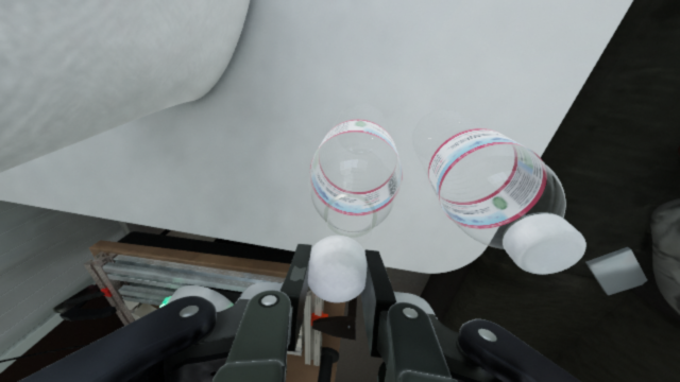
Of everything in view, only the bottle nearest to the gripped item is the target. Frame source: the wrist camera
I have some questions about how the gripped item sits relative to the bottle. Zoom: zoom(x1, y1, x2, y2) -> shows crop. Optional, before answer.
zoom(280, 180, 410, 310)
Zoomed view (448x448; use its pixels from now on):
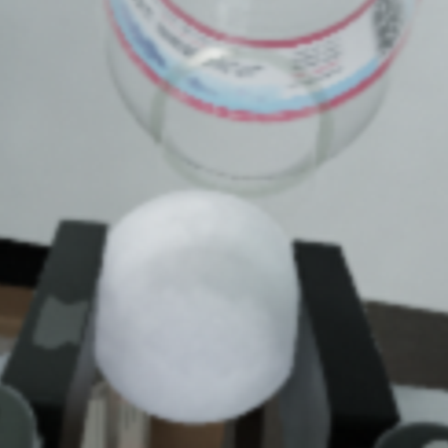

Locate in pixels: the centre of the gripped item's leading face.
[197, 285]

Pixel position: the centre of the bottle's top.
[235, 170]

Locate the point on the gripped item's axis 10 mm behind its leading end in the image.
[196, 324]

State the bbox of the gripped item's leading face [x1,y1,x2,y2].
[95, 188, 298, 376]

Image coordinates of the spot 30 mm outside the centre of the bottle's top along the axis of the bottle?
[212, 349]

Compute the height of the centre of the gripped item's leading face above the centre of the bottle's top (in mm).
8.5 mm

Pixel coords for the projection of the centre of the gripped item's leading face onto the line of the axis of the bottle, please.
[229, 212]

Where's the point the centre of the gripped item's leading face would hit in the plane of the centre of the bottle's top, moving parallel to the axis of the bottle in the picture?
[203, 241]

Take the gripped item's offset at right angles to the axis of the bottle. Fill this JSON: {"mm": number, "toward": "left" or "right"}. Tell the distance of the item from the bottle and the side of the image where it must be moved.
{"mm": 3.0, "toward": "right"}

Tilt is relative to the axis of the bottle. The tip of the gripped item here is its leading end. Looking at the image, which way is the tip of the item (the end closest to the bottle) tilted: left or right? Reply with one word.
left

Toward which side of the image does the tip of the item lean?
Left

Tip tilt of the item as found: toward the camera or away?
As found, the tip is tilted 19° away from the camera.

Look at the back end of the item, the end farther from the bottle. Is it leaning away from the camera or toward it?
Toward it

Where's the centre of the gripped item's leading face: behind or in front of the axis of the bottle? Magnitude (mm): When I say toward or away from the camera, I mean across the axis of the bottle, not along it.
behind, 14.1 mm

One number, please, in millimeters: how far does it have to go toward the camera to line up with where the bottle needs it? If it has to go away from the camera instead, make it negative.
+14.1 mm
